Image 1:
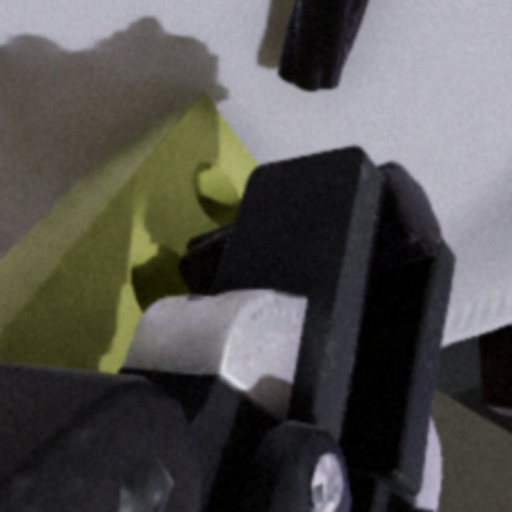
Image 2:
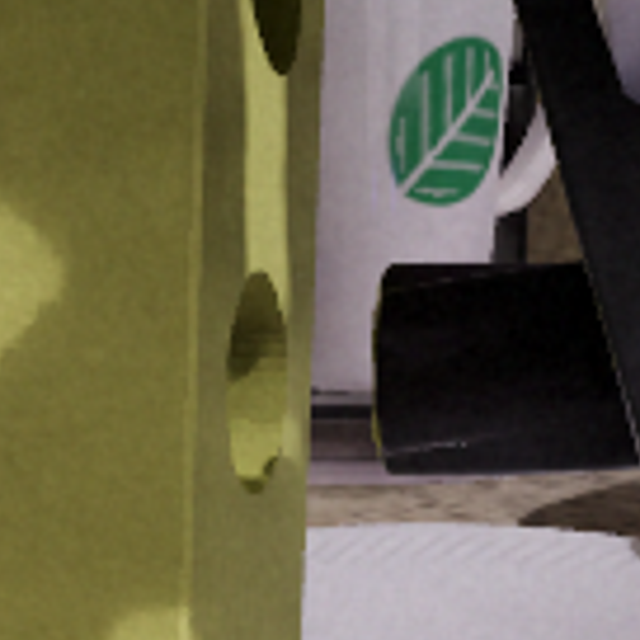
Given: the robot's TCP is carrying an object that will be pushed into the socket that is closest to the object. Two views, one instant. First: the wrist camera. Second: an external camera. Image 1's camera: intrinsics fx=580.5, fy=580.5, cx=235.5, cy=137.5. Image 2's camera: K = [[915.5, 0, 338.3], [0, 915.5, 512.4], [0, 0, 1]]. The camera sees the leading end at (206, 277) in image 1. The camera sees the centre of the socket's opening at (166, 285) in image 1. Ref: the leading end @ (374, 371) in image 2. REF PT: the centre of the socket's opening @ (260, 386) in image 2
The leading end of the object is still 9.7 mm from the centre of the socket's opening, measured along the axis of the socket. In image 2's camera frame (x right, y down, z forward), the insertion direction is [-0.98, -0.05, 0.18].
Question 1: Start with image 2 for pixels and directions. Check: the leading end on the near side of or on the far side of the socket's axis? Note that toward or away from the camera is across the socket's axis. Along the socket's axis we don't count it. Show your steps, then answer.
Image 2: leading end at (374, 371), socket at (260, 386)
Image 1: leading end at (206, 277), socket at (166, 285)
Let g be the gap along the axis, d the offset away from image 2's camera, and s the offset downward in image 2
s ≈ -1.3 mm
In image 2 it looks 9.0 mm out along the axis: 0.96 g + 0.27 d = 9.0
In image 1 it looks 1.8 mm across the axis (down is positive): -0.86 d - 0.51 s = 1.8
Solving: g = 9.7 mm, d = -1.3 mm
=> near side

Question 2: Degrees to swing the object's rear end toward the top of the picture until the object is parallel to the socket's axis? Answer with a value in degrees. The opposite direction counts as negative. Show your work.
Leading end at (374, 371)
10 mm back along its center line: (503, 368)
If it were straight, that would be at (503, 374)
The difference has a component of 5.8 px toward the top of the picture
At about 13.2 px/mm, that's 5.8 / 13.2 = 0.4 mm
Its rear end leans asin(0.4 / 10) = 2° that way, so its leading end points toward the bottom of the picture
=> -2
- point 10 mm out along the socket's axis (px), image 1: (205, 267)
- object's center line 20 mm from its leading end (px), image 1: (296, 244)
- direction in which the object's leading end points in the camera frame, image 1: [-0.79, 0.40, 0.48]
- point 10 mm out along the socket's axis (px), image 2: (380, 388)
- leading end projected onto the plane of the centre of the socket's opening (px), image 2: (256, 369)
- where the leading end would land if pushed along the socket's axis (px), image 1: (168, 295)

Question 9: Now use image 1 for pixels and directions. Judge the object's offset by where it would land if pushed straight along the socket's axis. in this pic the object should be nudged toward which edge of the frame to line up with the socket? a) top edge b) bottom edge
a

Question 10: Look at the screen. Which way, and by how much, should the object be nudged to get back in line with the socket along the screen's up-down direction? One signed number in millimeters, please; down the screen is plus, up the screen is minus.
-1.8 mm
